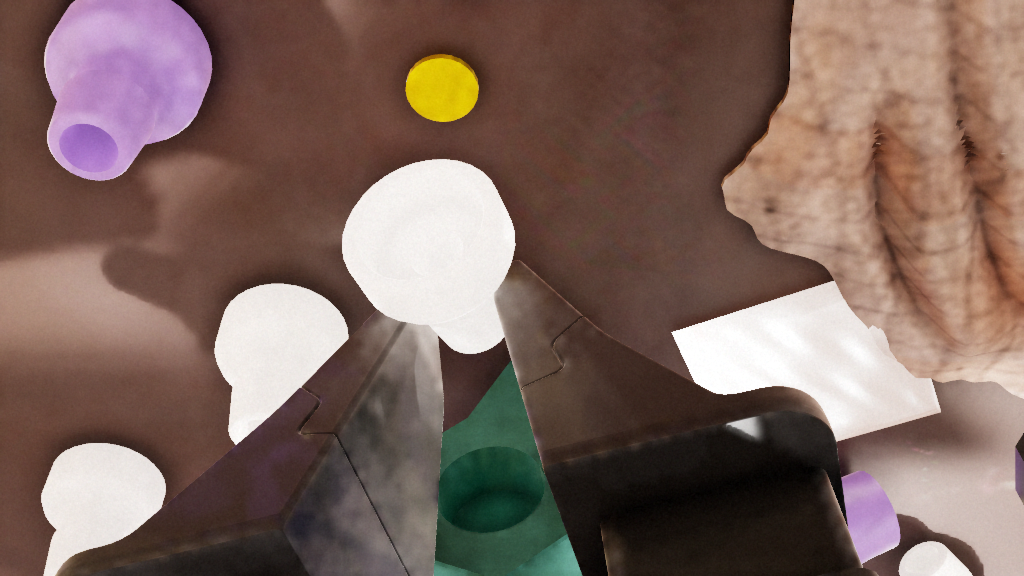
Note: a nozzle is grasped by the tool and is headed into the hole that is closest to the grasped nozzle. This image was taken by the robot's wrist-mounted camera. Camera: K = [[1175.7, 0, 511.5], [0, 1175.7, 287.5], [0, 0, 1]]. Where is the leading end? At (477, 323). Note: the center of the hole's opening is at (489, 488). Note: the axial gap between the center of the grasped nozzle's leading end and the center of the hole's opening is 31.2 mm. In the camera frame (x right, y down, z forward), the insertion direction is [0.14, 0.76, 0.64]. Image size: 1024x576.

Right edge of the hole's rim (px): (544, 475)
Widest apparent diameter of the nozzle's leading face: 75 px
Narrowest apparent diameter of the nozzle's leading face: 60 px
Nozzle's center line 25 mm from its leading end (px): (426, 235)
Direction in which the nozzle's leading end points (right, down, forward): [0.28, 0.54, 0.79]
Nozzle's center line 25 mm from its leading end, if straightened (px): (451, 200)
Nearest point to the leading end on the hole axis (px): (460, 360)
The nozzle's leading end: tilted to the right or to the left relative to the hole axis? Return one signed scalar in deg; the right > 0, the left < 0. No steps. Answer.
+11.0
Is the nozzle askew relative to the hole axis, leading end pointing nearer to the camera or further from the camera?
Further
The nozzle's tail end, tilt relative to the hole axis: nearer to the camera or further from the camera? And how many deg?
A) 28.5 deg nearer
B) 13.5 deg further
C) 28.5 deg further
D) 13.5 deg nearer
D
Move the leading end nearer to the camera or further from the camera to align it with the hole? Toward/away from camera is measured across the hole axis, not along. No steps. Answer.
Nearer
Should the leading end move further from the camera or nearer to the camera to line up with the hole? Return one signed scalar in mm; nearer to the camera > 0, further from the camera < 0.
+7.7
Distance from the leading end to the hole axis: 8.7 mm
